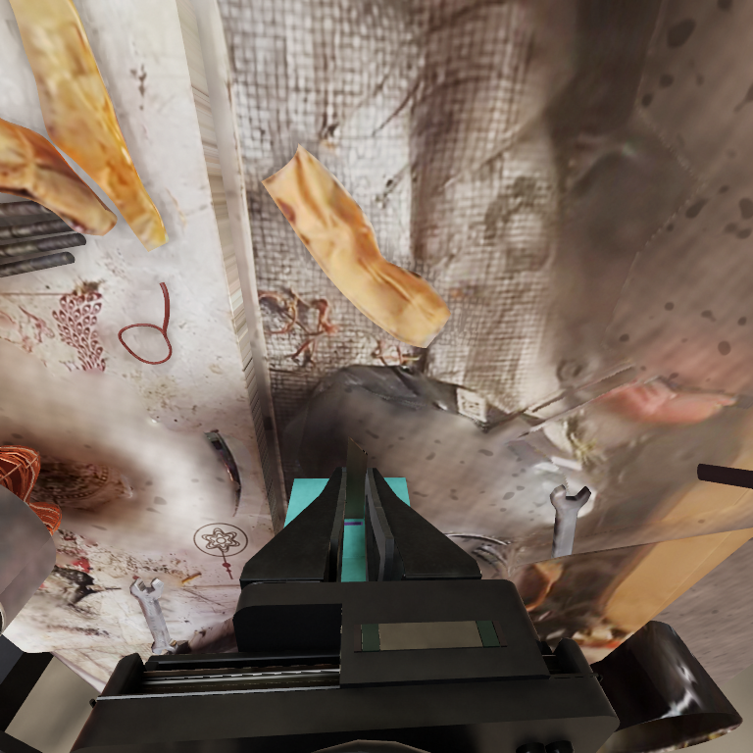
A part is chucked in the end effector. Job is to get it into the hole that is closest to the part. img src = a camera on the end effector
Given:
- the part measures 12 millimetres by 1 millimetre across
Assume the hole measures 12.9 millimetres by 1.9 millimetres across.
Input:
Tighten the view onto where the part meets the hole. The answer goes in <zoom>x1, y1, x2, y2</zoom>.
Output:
<zoom>300, 440, 400, 540</zoom>
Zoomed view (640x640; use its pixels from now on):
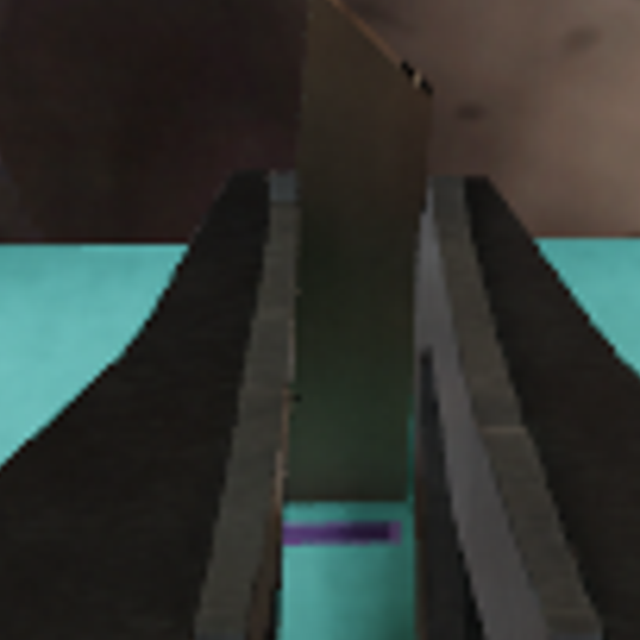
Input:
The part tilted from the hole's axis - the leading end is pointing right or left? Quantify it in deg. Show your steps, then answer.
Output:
Leading end at (337, 498)
50 mm back along its center line: (354, 120)
If it were straight, that would be at (342, 75)
The difference has a component of 11.9 px right
At about 13.31 px/mm, that's 11.9 / 13.31 = 0.9 mm
Its rear end leans asin(0.9 / 50) = 1° that way, so its leading end points left
Final answer: Left, 1°
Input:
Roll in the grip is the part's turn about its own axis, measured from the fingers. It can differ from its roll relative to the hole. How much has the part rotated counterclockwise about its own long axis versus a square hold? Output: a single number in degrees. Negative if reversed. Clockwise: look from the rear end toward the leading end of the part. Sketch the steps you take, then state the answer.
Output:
Across its leading end, its midline runs from (269, 499) to (405, 497)
Square in the fingers, that would run from (269, 499) to (405, 498)
So it's rolled about 0°
Final answer: 0
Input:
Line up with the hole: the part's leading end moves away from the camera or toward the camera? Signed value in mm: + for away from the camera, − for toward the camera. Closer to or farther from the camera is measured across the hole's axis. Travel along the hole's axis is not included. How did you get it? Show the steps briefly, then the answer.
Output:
Leading end at (337, 498), hole at (317, 533)
Gap along the axis ≈ 1.2 mm
Pushed straight in, it lands at (337, 507)
Its miss has a component of 25.7 px away from the camera
Scale that way ≈ 10.12 px/mm
Offset = 25.7 / 10.12 = 2.5 mm
Final answer: -2.5
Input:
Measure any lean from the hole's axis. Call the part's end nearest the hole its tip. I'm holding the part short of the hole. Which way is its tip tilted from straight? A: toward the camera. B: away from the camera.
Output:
B
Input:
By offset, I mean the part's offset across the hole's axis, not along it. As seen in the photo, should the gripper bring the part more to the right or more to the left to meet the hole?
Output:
It should bring it more to the left.
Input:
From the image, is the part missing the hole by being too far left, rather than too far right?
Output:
No
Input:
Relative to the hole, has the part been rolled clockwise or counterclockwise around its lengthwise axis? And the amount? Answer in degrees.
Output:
0°
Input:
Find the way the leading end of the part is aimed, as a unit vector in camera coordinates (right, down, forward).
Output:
[-0.07, 0.82, 0.57]
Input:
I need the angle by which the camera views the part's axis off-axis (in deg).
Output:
31°
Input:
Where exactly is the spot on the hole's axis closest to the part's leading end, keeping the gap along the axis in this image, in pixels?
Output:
(317, 525)
